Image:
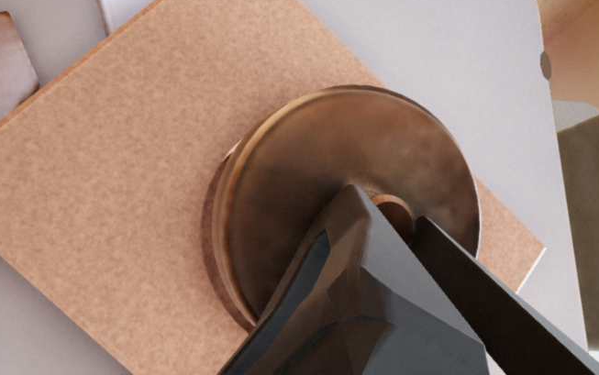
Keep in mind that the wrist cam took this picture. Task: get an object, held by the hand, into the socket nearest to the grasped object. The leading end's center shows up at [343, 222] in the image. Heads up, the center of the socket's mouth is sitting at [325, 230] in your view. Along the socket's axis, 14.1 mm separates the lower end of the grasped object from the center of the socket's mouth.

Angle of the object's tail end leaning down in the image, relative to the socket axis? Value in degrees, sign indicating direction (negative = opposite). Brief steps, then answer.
Leading end at [343, 222]
10 mm back along its center line: [357, 224]
If it were straight, that would be at [357, 216]
The difference has a component of 7.7 px down in the image
At about 4.05 px/mm, that's 7.7 / 4.05 = 1.9 mm
Its tail end leans asin(1.9 / 10) = 11° that way, so its leading end points up in the image
Final answer: 11
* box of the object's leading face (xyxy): [211, 91, 455, 355]
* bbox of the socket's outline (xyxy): [200, 113, 434, 359]
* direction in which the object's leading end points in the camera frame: [-0.38, 0.05, 0.93]
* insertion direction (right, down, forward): [-0.36, 0.24, 0.90]
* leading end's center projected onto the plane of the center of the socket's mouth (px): [325, 229]
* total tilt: 11°
